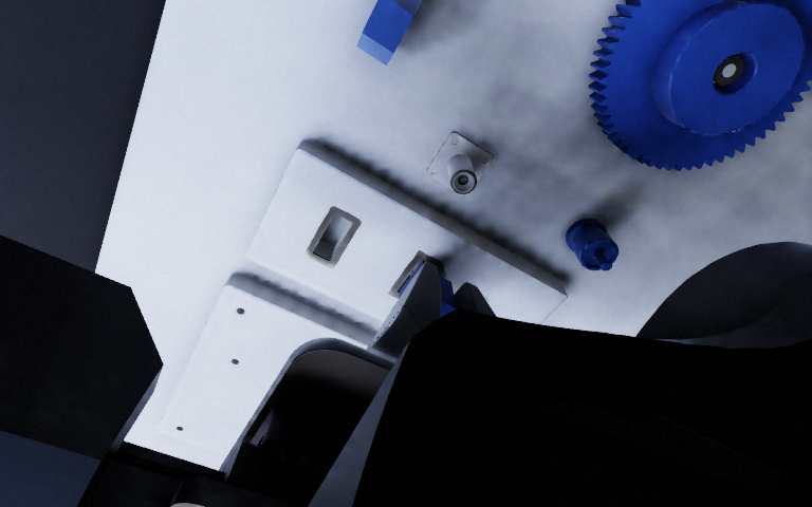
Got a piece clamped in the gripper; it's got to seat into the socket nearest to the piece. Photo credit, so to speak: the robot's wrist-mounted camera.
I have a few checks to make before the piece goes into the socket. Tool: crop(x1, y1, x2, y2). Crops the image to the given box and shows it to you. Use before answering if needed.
crop(350, 200, 460, 310)
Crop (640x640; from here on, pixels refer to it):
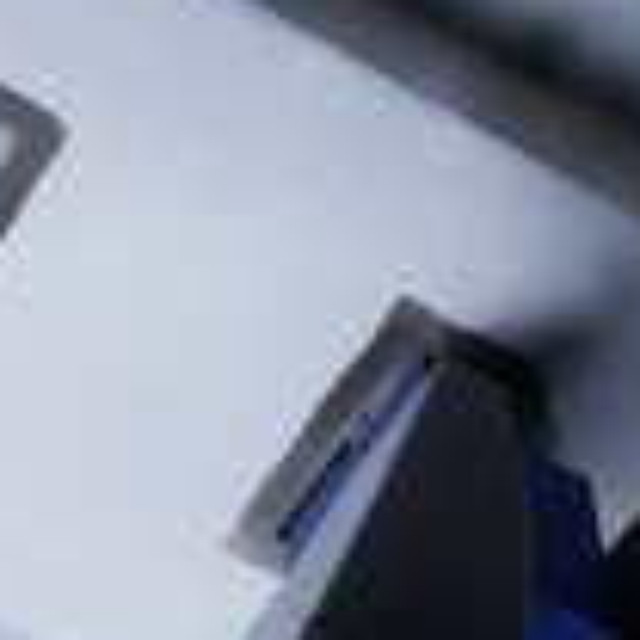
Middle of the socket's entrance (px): (405,473)
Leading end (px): (405,470)
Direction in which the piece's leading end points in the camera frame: [-0.01, -0.48, 0.88]
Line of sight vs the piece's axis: 32.4°
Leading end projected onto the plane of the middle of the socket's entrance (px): (405,449)
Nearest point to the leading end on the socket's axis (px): (406,495)
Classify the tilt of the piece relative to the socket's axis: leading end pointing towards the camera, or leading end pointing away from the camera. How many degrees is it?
3.3° away
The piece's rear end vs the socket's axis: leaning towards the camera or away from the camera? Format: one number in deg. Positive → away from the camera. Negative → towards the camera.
-3.3
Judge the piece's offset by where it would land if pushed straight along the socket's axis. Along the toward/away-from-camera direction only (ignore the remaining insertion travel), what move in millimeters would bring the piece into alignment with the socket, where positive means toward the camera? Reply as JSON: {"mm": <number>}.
{"mm": -2.0}
